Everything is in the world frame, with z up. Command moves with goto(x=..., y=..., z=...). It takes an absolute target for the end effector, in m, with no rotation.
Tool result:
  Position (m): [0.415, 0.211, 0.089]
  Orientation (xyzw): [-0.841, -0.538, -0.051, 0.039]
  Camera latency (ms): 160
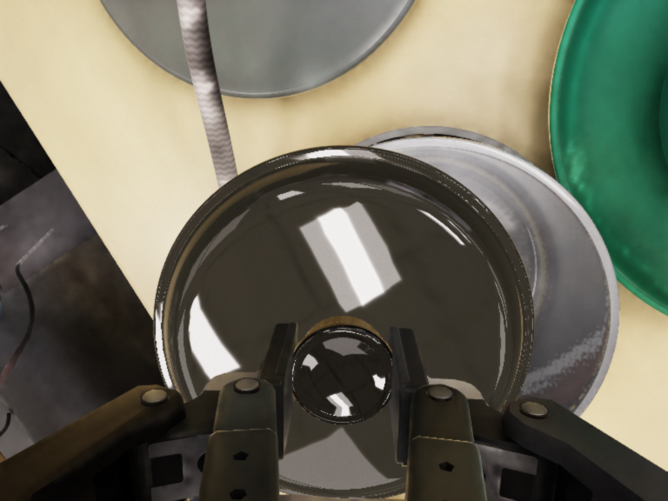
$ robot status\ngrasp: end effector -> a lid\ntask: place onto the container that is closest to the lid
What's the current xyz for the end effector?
[0.415, 0.211, 0.089]
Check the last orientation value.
[-0.841, -0.538, -0.051, 0.039]
